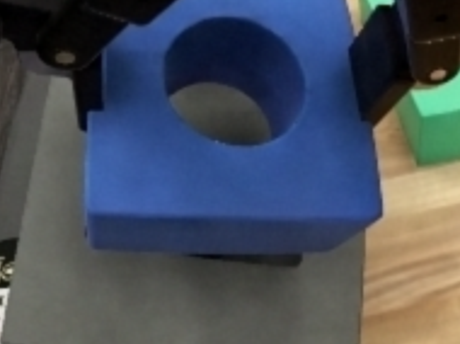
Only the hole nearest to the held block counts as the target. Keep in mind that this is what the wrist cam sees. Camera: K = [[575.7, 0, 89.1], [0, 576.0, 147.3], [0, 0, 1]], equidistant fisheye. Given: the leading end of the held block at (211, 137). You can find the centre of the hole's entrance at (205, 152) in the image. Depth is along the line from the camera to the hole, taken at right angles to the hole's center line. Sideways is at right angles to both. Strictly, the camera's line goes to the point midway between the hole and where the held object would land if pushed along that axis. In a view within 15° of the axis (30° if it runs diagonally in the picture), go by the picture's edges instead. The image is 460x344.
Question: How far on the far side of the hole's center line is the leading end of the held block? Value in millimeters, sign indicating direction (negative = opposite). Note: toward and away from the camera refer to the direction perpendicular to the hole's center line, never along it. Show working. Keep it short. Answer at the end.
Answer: Leading end at (211, 137), hole at (205, 152)
Gap along the axis ≈ 25.4 mm
Pushed straight in, it lands at (200, 163)
Its miss has a component of 12.6 px to the near side
Scale that way ≈ 2.57 px/mm
Offset = 12.6 / 2.57 = 4.9 mm
=> -4.9
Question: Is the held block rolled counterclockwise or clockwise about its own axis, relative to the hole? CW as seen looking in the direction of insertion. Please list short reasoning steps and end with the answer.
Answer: Across its leading end, its midline runs from (92, 133) to (323, 140)
Matched to the hole, that would run from (93, 121) to (324, 152)
So it's rolled about 6° counterclockwise
=> counterclockwise
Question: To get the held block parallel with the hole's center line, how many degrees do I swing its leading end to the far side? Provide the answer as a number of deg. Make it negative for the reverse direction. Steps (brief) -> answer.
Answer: Leading end at (211, 137)
30 mm back along its center line: (229, 92)
If it were straight, that would be at (229, 95)
The difference has a component of 3.0 px to the far side
At about 3.21 px/mm, that's 3.0 / 3.21 = 0.9 mm
Its rear end leans asin(0.9 / 30) = 2° that way, so its leading end points to the near side
=> 2
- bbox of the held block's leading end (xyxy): [86, 33, 334, 254]
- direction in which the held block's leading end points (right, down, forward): [0.03, 0.39, 0.92]
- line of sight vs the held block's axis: 26 degrees
